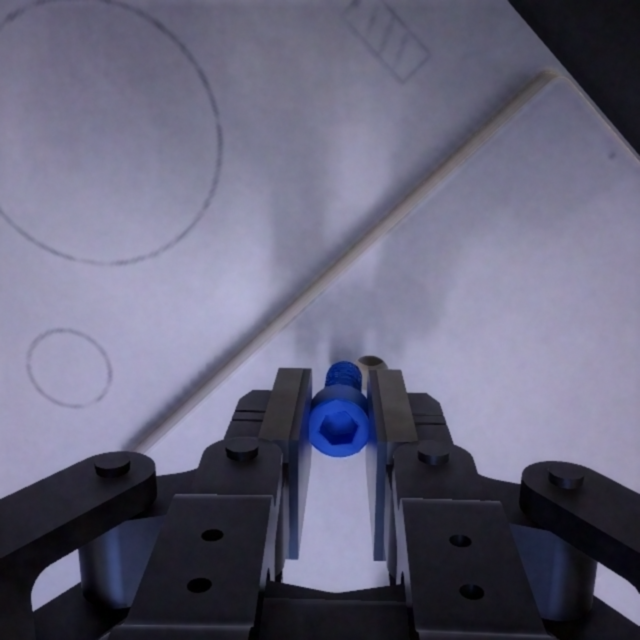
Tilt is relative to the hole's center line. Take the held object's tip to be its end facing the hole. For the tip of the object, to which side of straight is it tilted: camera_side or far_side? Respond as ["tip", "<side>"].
["tip", "far_side"]
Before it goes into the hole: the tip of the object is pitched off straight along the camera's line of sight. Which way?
Away from the lens
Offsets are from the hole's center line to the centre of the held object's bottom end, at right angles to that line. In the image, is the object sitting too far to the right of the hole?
No
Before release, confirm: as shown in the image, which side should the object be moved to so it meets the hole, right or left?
Right
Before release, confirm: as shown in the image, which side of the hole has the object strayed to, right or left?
Left
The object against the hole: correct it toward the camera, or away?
away
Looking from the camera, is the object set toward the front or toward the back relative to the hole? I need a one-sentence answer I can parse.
It is set toward the front.
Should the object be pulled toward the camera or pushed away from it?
pushed
